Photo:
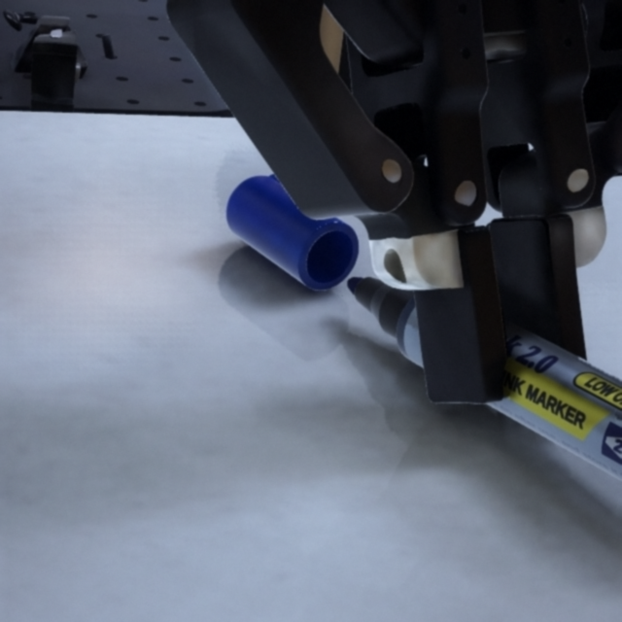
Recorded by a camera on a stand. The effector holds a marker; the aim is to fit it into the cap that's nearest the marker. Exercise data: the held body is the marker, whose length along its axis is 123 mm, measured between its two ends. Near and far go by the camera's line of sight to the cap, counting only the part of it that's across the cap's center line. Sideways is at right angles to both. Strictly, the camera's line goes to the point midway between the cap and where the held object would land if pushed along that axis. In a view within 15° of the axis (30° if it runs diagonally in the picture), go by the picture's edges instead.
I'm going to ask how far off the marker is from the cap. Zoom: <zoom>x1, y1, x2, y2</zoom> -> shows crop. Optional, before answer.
<zoom>260, 210, 410, 360</zoom>
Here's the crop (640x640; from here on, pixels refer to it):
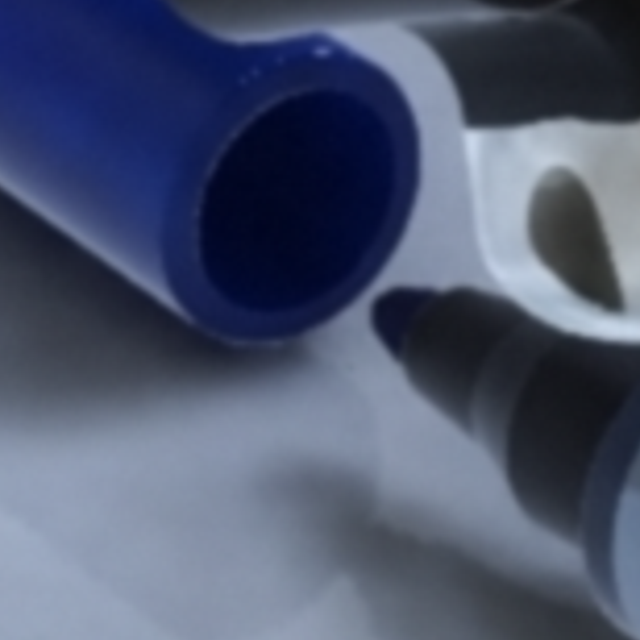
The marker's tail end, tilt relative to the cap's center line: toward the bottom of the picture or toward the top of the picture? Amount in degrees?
3° up
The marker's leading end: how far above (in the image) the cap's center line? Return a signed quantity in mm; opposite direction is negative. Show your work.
Leading end at (379, 305), cap at (296, 201)
Gap along the axis ≈ 9.2 mm
Pushed straight in, it lands at (284, 241)
Its miss has a component of 40.2 px toward the bottom of the picture
Scale that way ≈ 17.88 px/mm
Offset = 40.2 / 17.88 = 2.2 mm
=> -2.2
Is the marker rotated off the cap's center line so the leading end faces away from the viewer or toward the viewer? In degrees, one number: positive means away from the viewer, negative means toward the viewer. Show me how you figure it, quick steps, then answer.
If it were straight, the marker would be seen about 44° from end-on
It's seen about 41° from end-on
Its tail end leans 44 - 41 = 3° toward the viewer, so its leading end points away from the viewer
=> 3
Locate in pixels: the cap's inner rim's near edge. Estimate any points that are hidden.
(221, 151)
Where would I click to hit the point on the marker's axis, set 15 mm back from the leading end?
(538, 391)
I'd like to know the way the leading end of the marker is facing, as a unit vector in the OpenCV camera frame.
[-0.56, -0.32, 0.76]
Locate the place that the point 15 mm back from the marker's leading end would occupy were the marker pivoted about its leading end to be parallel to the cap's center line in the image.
(539, 412)
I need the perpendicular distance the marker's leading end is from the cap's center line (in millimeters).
2.4
